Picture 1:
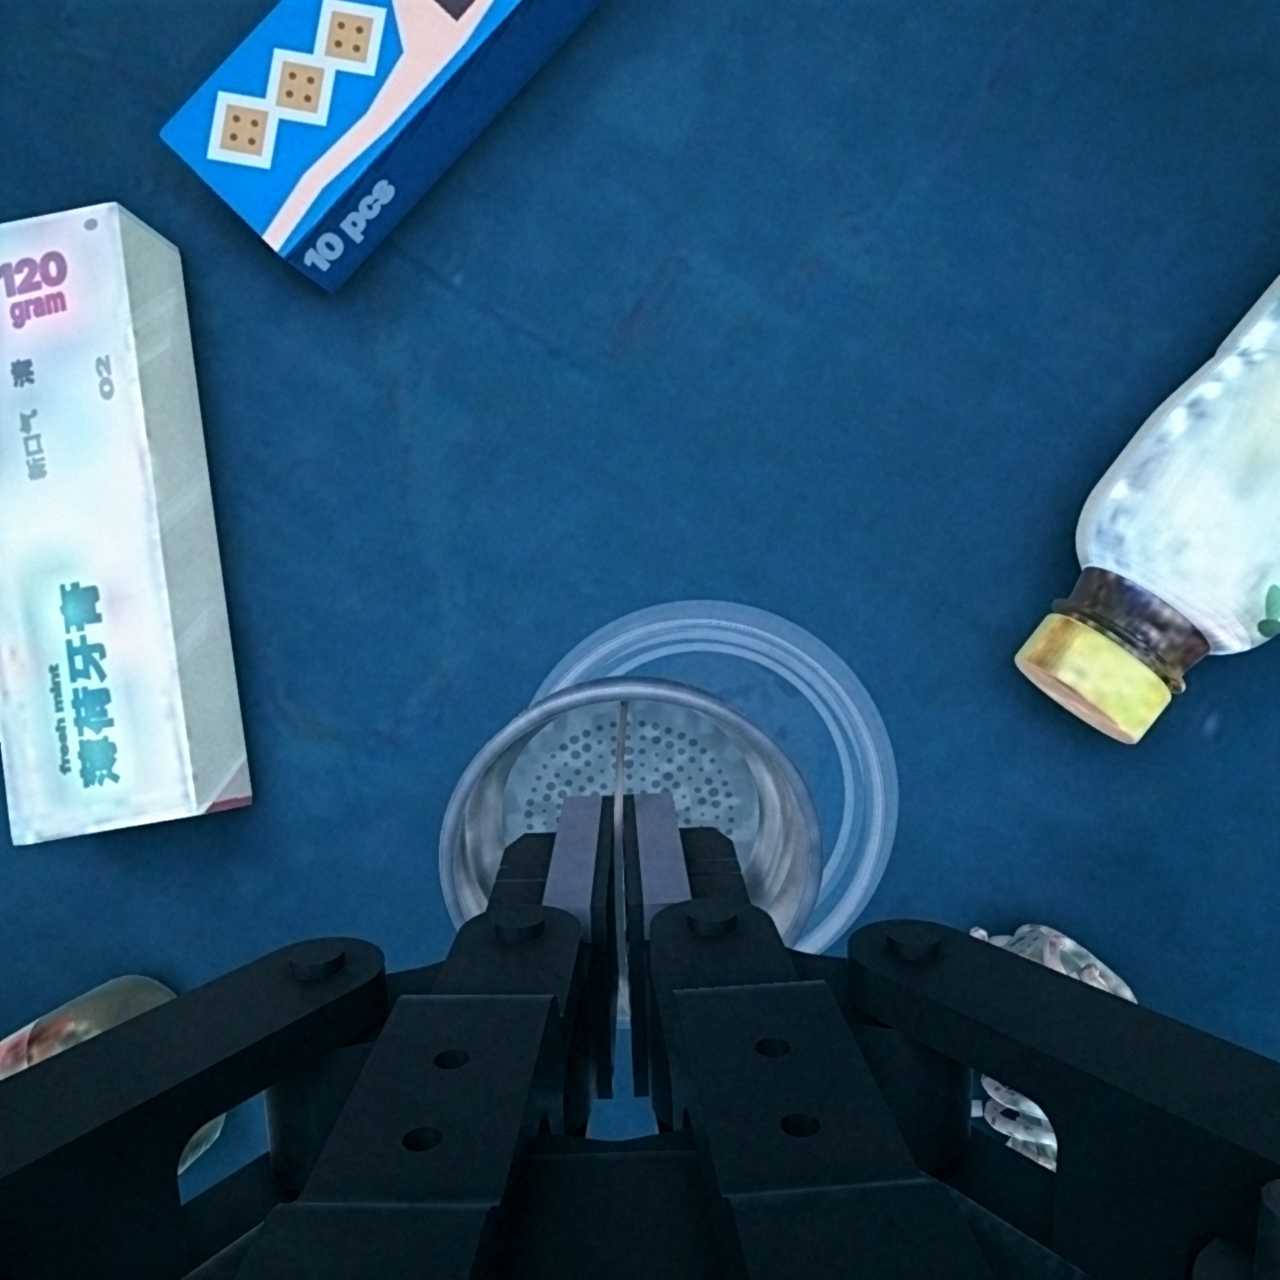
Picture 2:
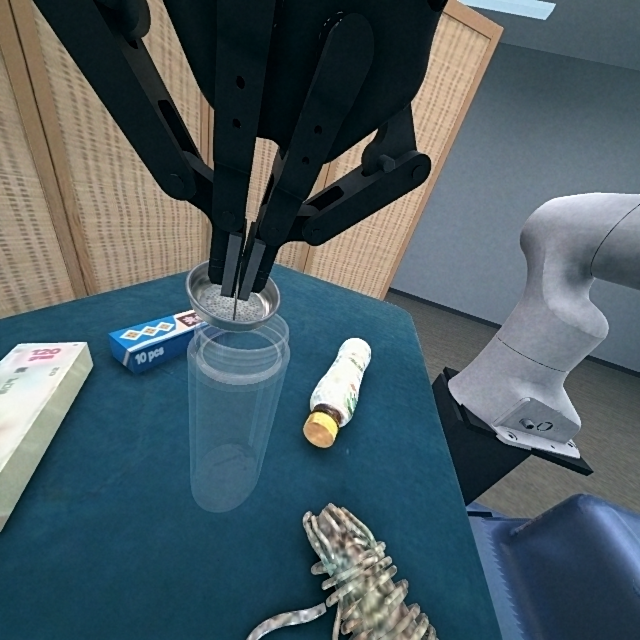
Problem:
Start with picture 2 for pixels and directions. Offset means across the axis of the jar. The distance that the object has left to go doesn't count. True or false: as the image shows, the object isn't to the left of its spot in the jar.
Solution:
False
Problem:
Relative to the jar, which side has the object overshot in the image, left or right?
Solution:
Left
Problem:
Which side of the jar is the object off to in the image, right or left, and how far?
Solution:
Left, 9 mm
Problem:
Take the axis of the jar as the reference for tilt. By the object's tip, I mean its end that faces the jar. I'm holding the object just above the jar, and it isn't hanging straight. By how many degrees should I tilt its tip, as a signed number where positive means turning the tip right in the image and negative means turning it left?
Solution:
7°
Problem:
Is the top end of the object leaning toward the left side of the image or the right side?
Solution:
Right side
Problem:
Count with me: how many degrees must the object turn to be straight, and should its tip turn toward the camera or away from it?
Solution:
20 degrees, toward the camera.
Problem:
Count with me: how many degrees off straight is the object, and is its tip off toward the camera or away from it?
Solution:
20 degrees, away from the camera.
